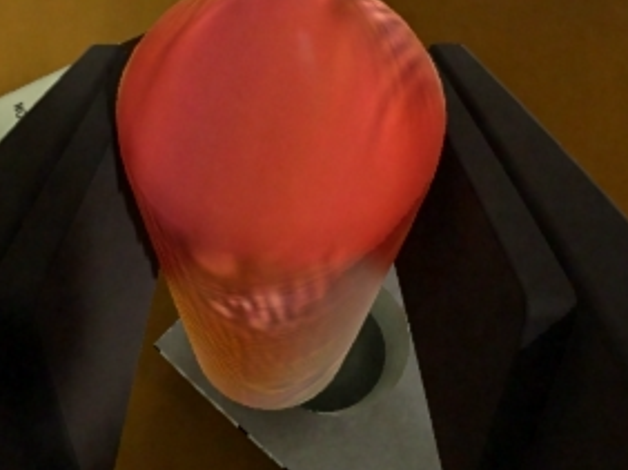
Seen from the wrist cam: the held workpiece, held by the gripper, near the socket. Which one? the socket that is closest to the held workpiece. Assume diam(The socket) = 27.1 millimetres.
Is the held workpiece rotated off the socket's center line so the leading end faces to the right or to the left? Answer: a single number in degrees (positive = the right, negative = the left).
-1
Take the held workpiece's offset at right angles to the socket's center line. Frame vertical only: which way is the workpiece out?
Toward the top
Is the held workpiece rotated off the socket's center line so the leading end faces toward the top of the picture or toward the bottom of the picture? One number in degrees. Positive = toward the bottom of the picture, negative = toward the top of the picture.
10
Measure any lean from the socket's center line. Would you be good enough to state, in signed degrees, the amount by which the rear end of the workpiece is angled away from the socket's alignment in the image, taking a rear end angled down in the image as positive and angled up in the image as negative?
-10°
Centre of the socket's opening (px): [336, 341]
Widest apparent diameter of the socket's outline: 149 px
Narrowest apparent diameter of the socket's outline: 145 px
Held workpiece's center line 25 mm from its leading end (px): [270, 288]
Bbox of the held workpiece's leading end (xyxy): [194, 265, 346, 410]
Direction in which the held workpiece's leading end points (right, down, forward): [0.00, 0.54, 0.84]
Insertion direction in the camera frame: [0.01, 0.39, 0.92]
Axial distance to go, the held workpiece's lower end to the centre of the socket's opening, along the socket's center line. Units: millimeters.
Can't tell exactly from nearly end-on: about 0 to 13 mm. A look from the side would settle it.
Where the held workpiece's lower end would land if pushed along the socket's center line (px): [270, 339]
